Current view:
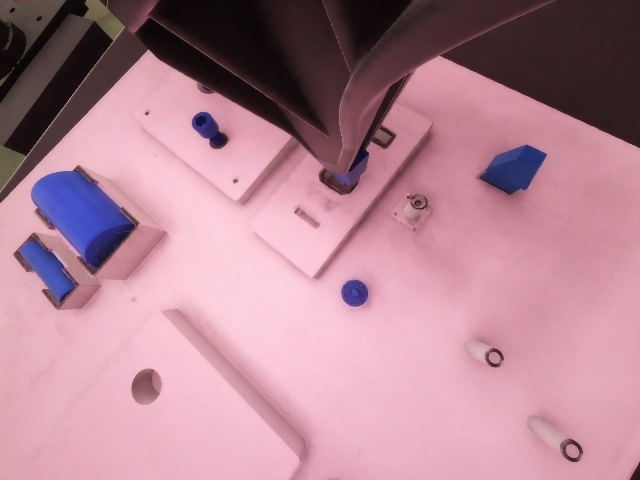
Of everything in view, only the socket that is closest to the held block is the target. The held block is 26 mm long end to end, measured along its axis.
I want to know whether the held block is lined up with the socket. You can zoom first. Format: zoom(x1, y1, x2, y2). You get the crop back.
zoom(280, 140, 380, 240)
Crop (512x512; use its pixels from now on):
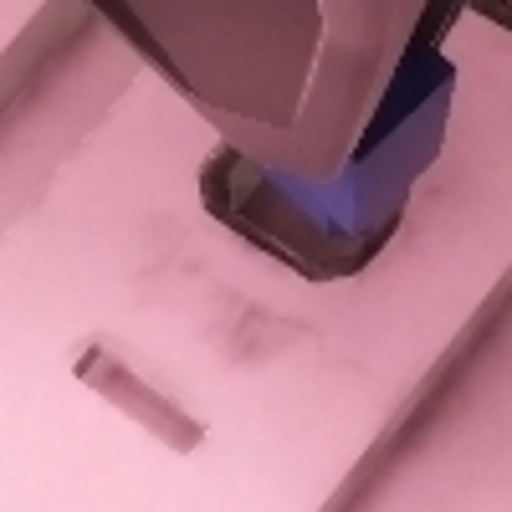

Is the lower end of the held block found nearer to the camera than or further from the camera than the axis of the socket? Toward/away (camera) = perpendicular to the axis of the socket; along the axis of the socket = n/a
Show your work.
Leading end at [321, 175], socket at [296, 203]
Gap along the axis ≈ 8.5 mm
Pushed straight in, it lands at [323, 211]
Its miss has a component of 11.1 px nearer to the camera
Scale that way ≈ 8.09 px/mm
Offset = 11.1 / 8.09 = 1.4 mm
Answer: nearer

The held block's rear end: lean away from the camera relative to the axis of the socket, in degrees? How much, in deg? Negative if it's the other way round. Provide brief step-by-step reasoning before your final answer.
If it were straight, the held block would be seen about 28° from end-on
It's seen about 25° from end-on
Its rear end leans 28 - 25 = 3° nearer to the camera, so its leading end points further from the camera
Answer: -3
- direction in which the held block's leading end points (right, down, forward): [0.10, 0.17, 0.98]
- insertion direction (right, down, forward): [0.12, 0.21, 0.97]
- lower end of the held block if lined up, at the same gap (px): [292, 167]
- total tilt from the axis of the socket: 3°
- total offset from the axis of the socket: 3.3 mm
